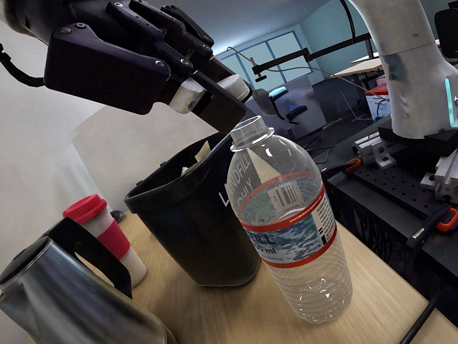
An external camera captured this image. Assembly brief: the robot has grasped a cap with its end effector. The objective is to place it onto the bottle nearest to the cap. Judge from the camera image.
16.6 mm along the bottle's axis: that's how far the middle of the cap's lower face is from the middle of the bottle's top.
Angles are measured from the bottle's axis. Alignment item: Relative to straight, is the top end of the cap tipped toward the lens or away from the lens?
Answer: The top end is tipped 15° toward the lens.
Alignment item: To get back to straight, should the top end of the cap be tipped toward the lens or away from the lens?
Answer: The top end should be tipped 15° away from the lens.
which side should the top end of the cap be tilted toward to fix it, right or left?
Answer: right
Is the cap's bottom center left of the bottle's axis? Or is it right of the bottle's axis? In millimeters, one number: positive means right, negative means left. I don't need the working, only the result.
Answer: -2
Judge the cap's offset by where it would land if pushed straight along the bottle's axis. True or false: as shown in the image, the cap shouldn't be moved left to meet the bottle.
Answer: True
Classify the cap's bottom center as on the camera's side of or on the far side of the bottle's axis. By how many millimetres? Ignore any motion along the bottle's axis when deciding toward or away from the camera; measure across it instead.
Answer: Can't tell exactly from this view: somewhere between 2 mm to the camera's side and 18 mm to the far side. I'd look again from closer, or from another side.
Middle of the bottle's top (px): (244, 123)
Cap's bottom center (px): (230, 100)
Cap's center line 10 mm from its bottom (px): (222, 88)
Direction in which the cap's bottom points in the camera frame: [0.49, 0.72, 0.50]
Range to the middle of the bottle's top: 14.5 cm
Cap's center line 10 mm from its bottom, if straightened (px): (223, 87)
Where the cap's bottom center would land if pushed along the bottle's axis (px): (241, 123)
